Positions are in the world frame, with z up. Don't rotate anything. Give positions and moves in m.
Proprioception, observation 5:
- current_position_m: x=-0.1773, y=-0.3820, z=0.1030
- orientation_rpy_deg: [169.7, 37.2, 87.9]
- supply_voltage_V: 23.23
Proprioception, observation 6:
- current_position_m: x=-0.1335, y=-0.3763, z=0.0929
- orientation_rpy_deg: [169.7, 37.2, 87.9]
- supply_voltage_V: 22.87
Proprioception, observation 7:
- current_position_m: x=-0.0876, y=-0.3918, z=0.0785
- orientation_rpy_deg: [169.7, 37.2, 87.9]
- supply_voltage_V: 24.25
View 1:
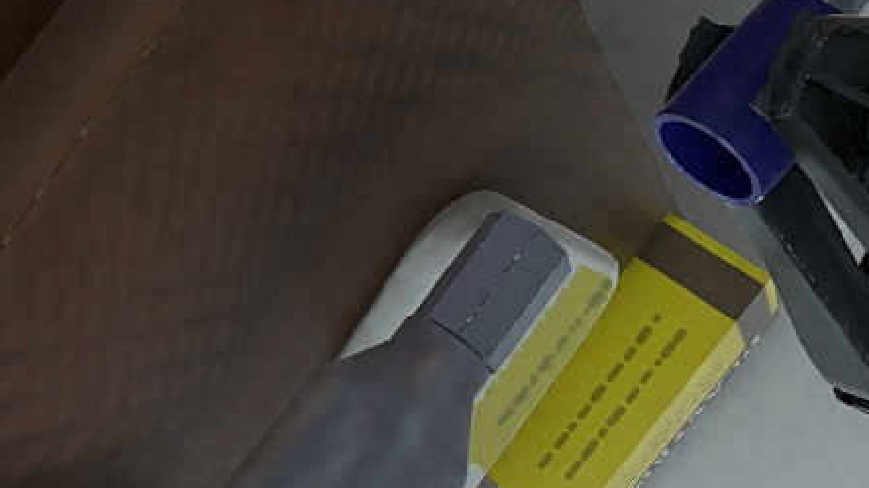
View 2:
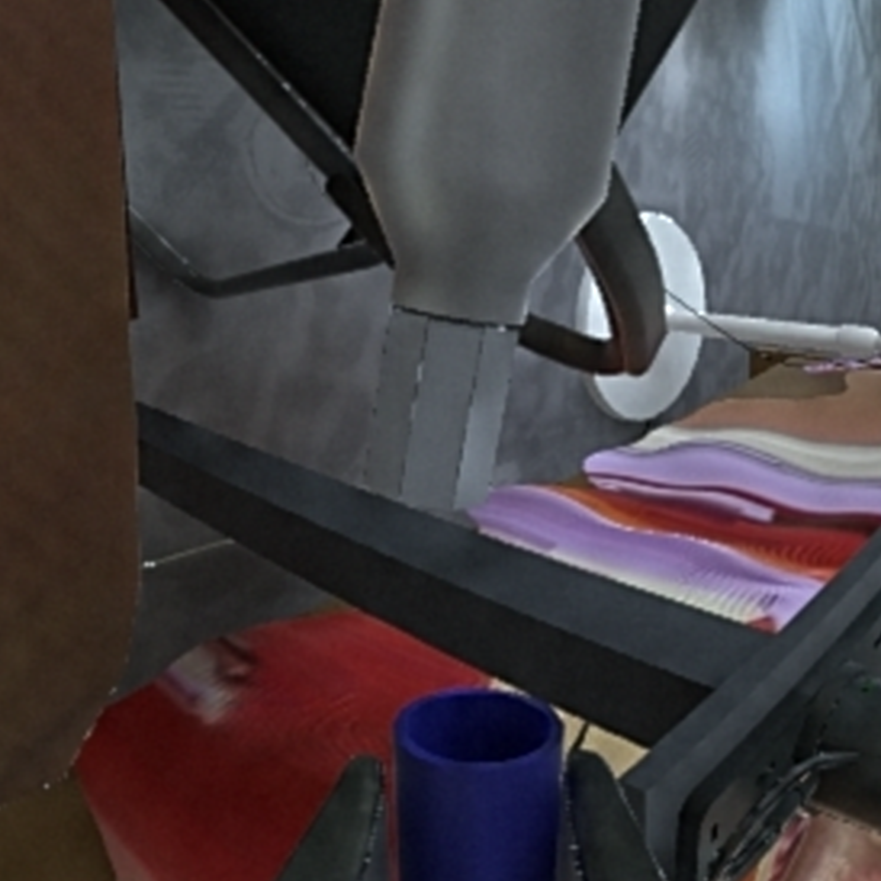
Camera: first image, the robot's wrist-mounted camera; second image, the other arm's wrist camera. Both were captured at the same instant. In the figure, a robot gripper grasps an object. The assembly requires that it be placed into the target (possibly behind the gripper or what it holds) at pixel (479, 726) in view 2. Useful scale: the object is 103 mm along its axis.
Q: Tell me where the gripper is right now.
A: x=-0.0876, y=-0.3918, z=0.0785
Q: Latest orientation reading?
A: [169.7, 37.2, 87.9]
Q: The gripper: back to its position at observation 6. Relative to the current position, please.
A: x=-0.0459, y=0.0155, z=0.0144
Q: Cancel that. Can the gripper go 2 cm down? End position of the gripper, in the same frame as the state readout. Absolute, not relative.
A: x=-0.0876, y=-0.3918, z=0.0585
